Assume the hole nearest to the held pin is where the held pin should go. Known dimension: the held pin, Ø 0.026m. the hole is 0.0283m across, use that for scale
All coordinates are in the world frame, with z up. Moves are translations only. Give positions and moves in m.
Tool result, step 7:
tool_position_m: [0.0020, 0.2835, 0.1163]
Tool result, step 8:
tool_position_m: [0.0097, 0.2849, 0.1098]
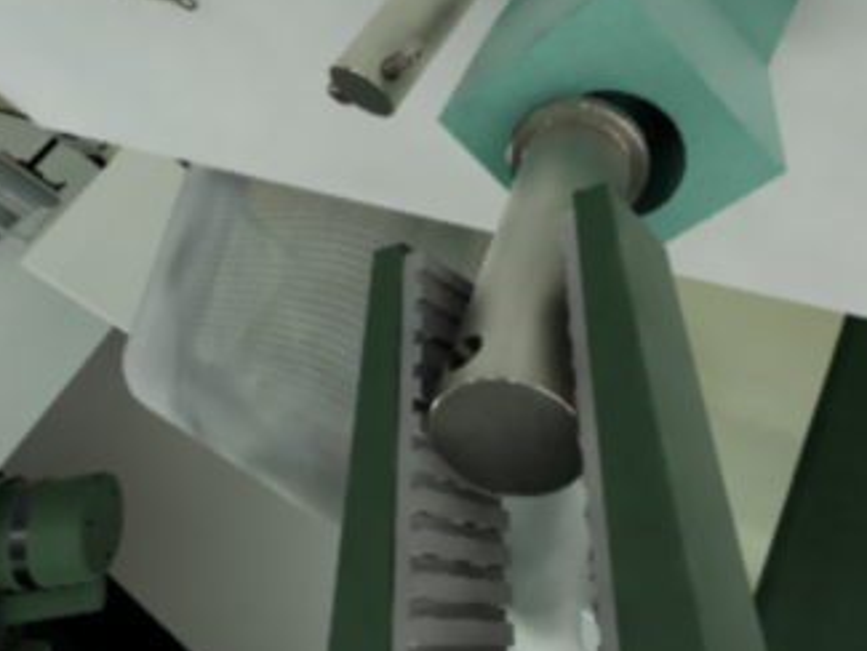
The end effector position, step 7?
[0.0020, 0.2835, 0.1163]
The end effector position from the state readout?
[0.0097, 0.2849, 0.1098]
